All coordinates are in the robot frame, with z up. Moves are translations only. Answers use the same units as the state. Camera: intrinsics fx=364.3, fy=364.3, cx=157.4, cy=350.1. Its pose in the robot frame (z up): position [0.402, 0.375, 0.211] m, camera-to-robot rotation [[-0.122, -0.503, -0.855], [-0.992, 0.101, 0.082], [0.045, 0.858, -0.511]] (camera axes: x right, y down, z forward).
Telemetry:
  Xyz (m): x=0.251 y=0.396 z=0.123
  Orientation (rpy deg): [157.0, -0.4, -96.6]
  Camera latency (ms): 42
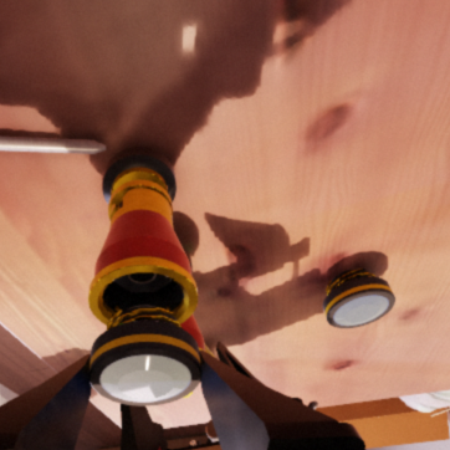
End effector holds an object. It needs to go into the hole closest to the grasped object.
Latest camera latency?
42 ms
